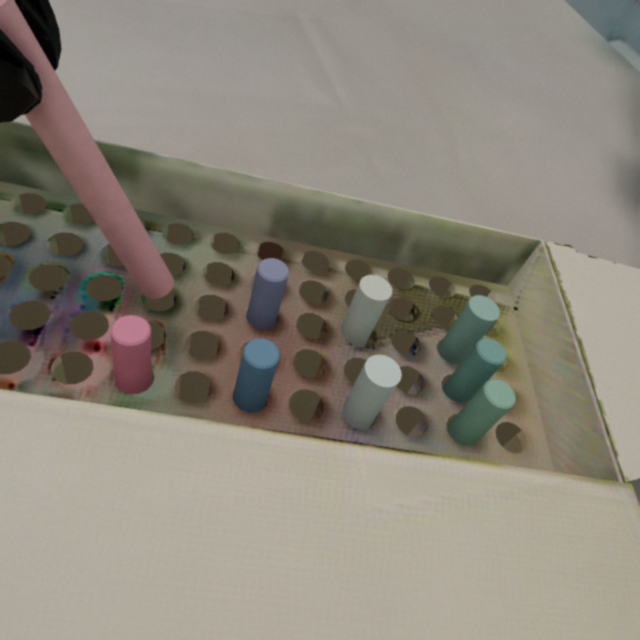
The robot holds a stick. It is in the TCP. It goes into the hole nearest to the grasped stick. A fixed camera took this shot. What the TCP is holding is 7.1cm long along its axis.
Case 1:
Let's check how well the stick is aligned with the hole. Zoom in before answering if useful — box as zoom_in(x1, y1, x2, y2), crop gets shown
zoom_in(70, 190, 230, 350)
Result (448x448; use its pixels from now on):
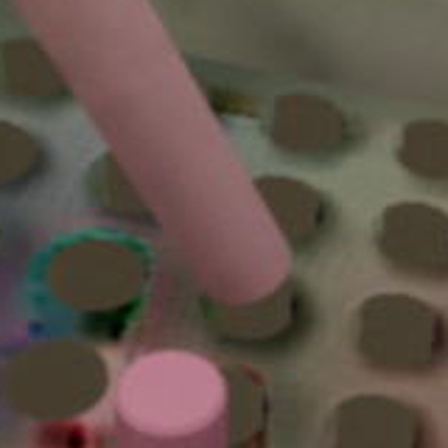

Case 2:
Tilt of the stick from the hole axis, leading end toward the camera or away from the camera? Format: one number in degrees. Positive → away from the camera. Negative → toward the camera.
3

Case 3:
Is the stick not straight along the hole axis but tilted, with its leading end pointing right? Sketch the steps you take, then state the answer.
Leading end at x=245, y=266
30 mm back along its center line: x=98, y=27
If it were straight, that would be at x=249, y=4
The difference has a component of 151.5 px left
At about 14.17 px/mm, that's 151.5 / 14.17 = 10.7 mm
Its tail end leans asin(10.7 / 30) = 21° that way, so its leading end points right
So: yes
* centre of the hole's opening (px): x=248, y=302
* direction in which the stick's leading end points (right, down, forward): [0.11, 0.54, 0.84]
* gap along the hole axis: 4.8 mm
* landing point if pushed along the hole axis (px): x=244, y=300
